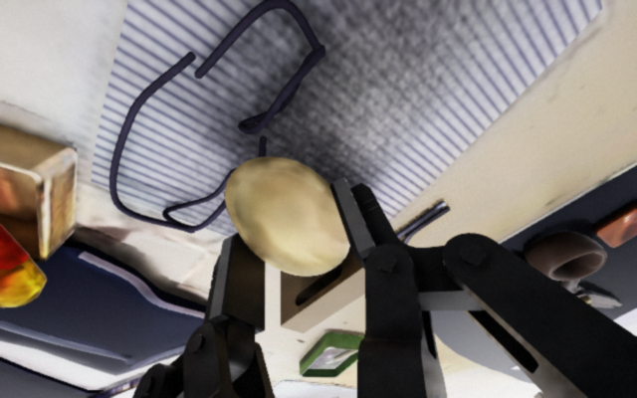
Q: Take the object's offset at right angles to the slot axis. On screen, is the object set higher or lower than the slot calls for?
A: higher
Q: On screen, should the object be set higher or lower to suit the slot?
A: lower
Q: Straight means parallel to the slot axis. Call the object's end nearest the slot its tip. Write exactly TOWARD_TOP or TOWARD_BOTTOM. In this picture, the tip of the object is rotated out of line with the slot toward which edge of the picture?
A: TOWARD_BOTTOM
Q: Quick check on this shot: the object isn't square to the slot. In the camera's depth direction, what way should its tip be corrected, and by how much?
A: Toward the camera, 20°
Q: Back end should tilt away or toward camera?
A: away
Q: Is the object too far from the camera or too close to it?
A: Too close to the camera, by 4.2 mm.
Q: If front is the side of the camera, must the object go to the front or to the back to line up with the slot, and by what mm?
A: To the back, 4.2 mm.
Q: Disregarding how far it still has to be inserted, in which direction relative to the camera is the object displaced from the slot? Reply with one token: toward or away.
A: toward
